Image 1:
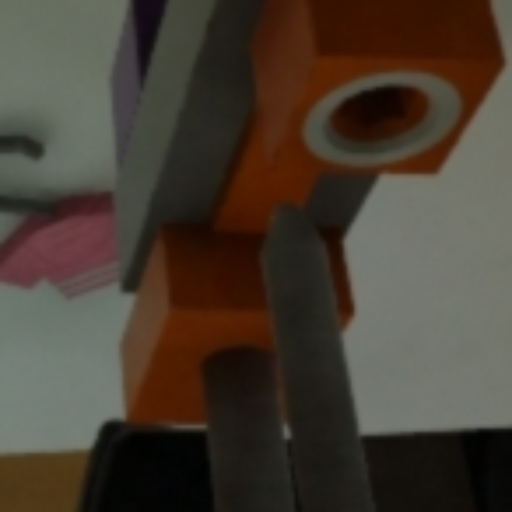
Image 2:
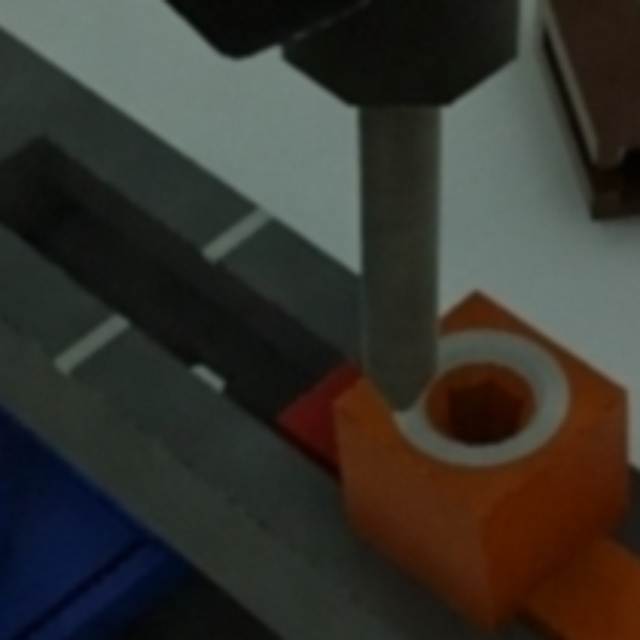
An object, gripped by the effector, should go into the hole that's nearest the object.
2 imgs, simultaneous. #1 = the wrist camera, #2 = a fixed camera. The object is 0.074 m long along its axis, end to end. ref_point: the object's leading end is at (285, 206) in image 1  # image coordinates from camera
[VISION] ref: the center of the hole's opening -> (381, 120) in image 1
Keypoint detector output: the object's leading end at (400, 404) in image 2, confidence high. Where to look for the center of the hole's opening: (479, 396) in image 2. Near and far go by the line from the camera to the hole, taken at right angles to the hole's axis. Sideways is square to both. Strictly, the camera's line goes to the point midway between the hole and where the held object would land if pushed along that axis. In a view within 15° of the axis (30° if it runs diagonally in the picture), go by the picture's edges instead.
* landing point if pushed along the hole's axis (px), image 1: (273, 128)
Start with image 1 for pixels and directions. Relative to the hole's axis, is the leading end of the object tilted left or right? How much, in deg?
1° left
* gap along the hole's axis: 9.4 mm
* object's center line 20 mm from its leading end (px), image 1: (317, 394)
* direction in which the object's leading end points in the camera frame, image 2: [0.07, 0.67, 0.74]
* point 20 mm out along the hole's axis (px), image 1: (415, 293)
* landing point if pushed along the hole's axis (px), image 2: (408, 477)
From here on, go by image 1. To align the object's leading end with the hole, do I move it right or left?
right
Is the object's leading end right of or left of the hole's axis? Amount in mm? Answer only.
10.1 mm left
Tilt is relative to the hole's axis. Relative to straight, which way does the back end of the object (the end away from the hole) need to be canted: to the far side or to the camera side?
Camera side
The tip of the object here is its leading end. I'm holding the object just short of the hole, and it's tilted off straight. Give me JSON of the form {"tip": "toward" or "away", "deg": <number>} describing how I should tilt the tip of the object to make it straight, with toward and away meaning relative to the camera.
{"tip": "away", "deg": 4}
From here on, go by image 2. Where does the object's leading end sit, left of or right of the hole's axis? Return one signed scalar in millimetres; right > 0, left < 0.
-6.5
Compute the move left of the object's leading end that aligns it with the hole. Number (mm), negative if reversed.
-6.5
